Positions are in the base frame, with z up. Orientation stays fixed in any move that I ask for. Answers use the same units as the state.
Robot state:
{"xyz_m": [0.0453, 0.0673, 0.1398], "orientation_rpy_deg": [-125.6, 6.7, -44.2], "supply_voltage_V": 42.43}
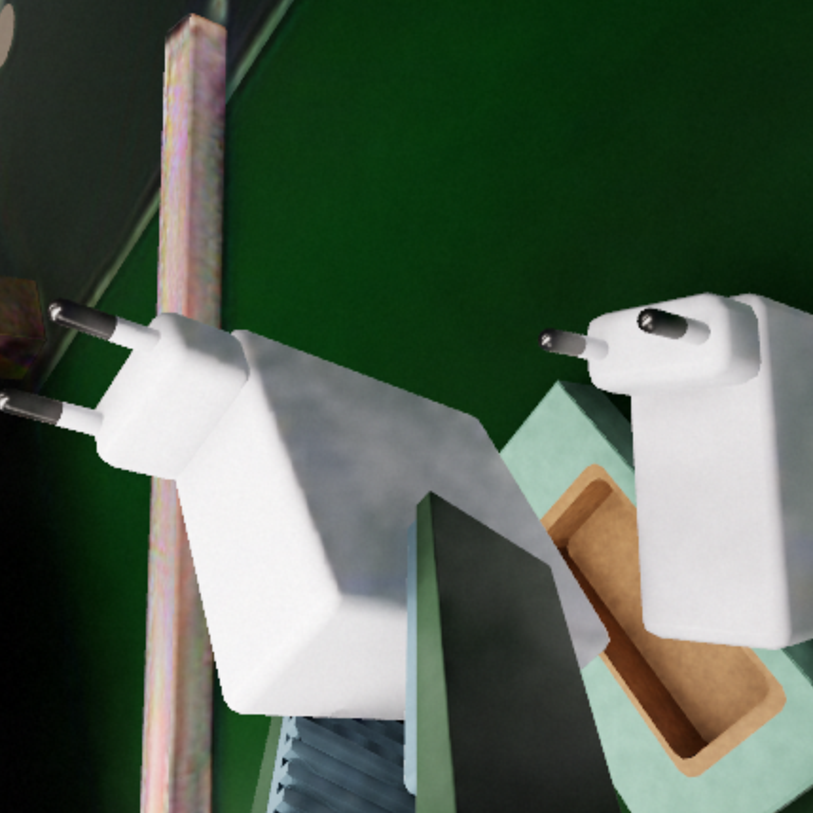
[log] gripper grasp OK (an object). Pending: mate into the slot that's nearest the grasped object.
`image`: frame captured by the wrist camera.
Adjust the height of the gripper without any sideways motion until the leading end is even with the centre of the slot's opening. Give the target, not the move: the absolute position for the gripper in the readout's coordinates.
[0.0453, 0.0673, 0.0901]
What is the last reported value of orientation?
[-125.6, 6.7, -44.2]
